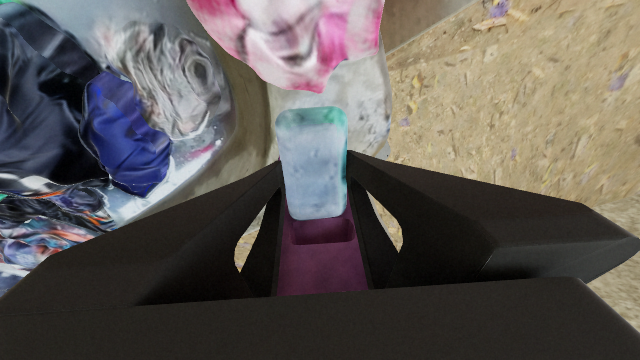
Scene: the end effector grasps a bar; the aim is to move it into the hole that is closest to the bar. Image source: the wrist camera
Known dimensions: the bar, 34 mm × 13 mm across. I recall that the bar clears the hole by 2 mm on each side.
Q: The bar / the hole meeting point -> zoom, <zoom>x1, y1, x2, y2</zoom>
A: <zoom>190, 30, 410, 250</zoom>
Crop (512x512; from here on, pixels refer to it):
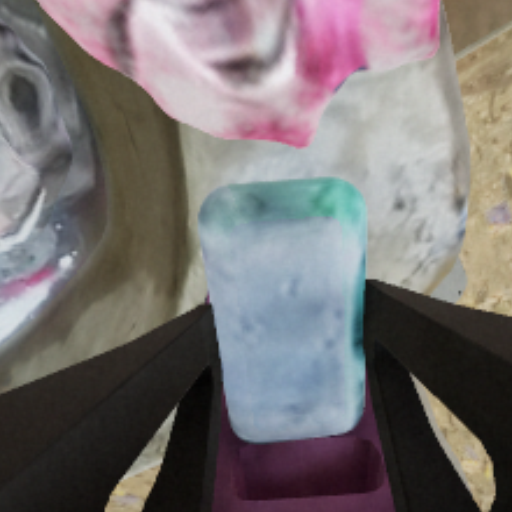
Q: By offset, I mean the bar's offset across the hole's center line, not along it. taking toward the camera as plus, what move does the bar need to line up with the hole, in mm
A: +9.6 mm
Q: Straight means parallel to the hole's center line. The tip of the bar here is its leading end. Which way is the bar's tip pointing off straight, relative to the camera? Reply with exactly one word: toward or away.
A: toward
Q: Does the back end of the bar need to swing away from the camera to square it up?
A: No
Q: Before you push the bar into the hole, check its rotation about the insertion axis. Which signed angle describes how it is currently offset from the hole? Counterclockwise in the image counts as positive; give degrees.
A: +5°
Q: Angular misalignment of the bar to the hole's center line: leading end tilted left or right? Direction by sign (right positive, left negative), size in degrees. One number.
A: 1
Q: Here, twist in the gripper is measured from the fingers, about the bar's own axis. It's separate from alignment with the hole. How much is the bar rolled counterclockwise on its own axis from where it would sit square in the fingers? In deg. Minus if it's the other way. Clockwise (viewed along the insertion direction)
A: 5
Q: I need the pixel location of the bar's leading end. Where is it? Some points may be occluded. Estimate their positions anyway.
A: (298, 430)
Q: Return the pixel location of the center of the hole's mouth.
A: (307, 466)
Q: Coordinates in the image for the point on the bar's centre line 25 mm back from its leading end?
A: (292, 346)
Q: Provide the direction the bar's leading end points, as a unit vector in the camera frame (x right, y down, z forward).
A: [0.05, 0.88, 0.47]
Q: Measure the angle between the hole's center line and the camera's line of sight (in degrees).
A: 35
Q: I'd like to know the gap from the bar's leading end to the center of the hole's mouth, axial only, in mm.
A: 2.2
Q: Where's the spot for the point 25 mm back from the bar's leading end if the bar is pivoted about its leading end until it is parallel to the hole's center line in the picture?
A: (295, 359)
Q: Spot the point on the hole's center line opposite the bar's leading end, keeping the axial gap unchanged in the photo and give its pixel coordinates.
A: (306, 461)
